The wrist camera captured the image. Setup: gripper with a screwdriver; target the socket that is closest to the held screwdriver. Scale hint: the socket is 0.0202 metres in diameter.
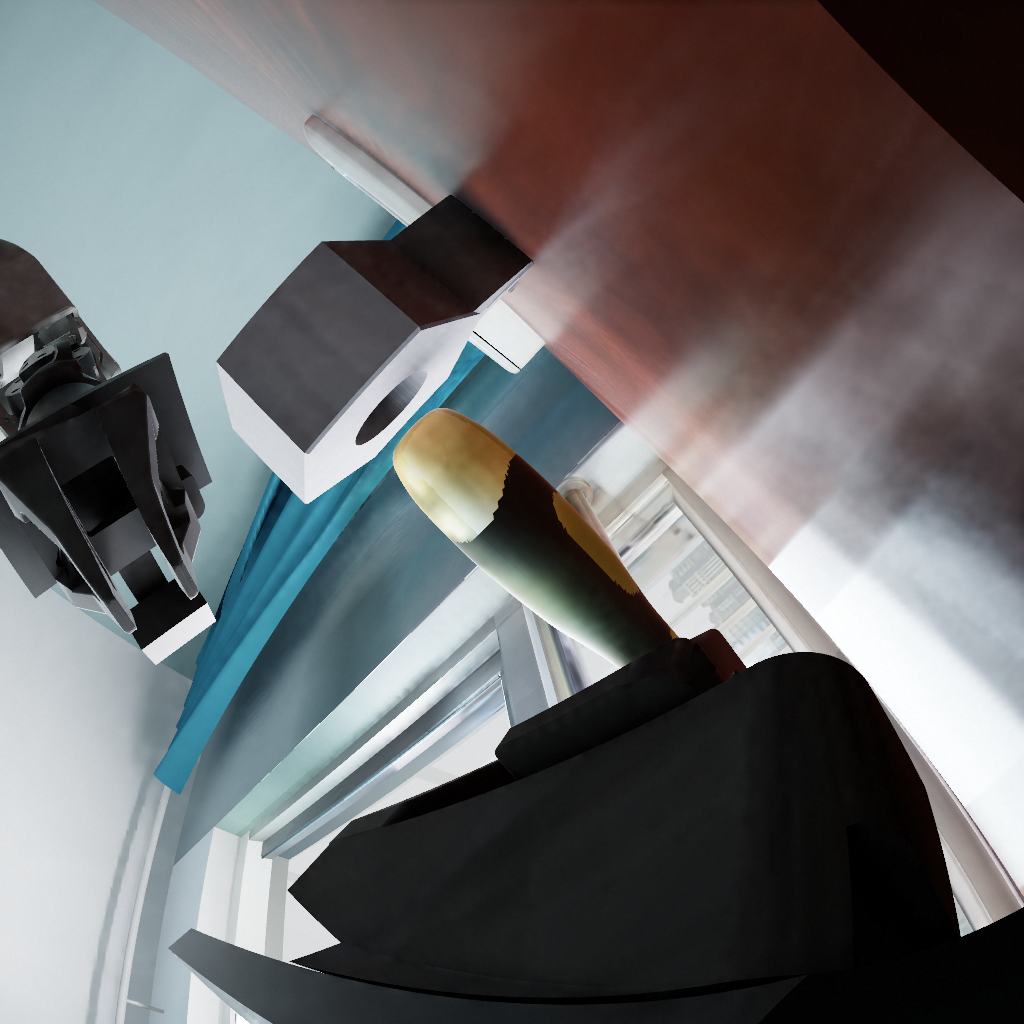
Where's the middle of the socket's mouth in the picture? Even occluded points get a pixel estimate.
(391, 407)

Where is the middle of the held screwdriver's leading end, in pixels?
(410, 428)

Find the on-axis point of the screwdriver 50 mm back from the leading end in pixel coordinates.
(599, 604)

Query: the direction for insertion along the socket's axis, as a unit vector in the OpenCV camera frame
[-0.73, -0.68, -0.09]

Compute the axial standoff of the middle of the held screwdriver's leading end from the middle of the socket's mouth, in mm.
6.3 mm

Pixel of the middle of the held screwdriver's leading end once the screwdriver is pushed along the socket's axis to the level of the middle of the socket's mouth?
(387, 406)

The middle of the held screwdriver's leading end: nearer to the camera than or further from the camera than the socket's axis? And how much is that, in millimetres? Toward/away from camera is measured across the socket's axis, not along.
Nearer, 3.7 mm
